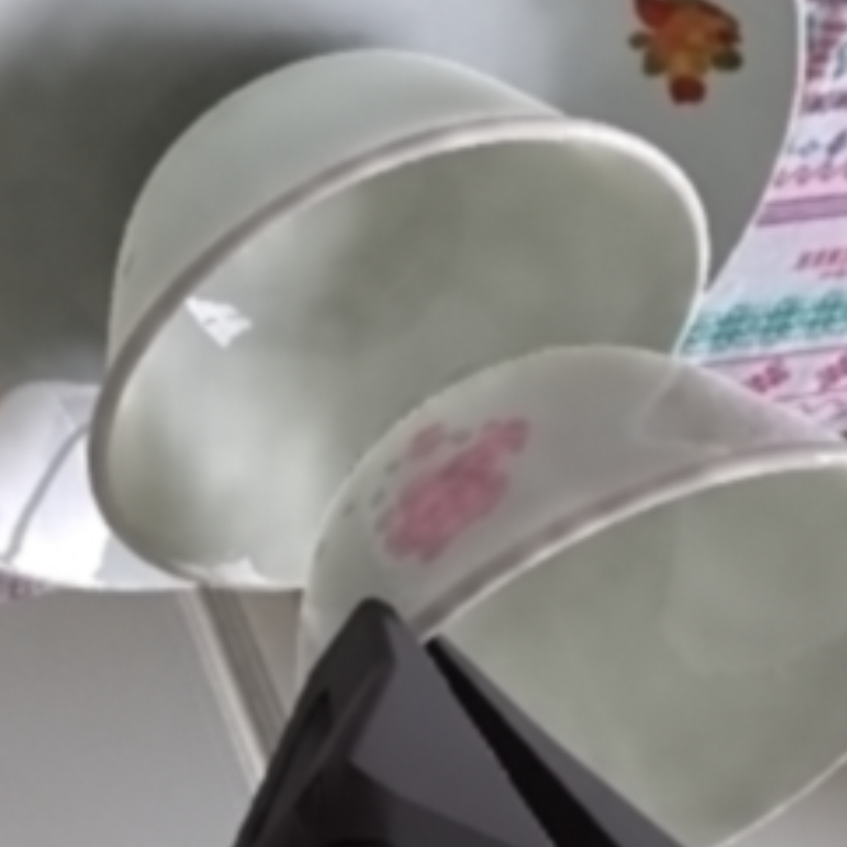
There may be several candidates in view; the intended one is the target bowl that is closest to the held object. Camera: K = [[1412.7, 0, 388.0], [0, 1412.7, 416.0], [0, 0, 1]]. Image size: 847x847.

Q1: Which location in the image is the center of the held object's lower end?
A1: (491, 469)
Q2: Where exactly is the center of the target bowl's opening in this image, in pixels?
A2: (418, 390)
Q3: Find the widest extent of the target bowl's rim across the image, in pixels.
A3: 631 px
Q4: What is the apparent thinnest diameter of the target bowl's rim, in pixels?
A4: 358 px
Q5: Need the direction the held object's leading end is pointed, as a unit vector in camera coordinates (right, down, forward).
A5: [-0.36, -0.66, 0.66]
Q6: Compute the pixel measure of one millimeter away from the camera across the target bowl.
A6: 3.4
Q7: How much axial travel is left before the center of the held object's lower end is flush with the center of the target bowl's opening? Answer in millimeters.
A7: 11.0 mm
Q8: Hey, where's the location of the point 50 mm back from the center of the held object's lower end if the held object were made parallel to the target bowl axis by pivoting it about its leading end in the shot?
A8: (635, 726)
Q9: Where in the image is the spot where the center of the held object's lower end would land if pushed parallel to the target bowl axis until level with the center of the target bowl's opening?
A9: (464, 421)
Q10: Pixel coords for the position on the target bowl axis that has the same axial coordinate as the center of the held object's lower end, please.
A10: (445, 441)
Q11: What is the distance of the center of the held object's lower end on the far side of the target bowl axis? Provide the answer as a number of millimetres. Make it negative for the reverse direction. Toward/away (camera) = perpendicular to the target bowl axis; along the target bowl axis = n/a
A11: 15.1
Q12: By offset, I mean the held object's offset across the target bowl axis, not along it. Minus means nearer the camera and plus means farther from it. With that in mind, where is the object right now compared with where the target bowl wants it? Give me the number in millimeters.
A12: +15.1 mm
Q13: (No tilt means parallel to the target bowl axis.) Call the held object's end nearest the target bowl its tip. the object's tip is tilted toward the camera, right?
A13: no
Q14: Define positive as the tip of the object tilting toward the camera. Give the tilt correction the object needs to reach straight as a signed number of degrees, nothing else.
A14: 7
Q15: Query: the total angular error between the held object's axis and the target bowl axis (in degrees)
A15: 8°
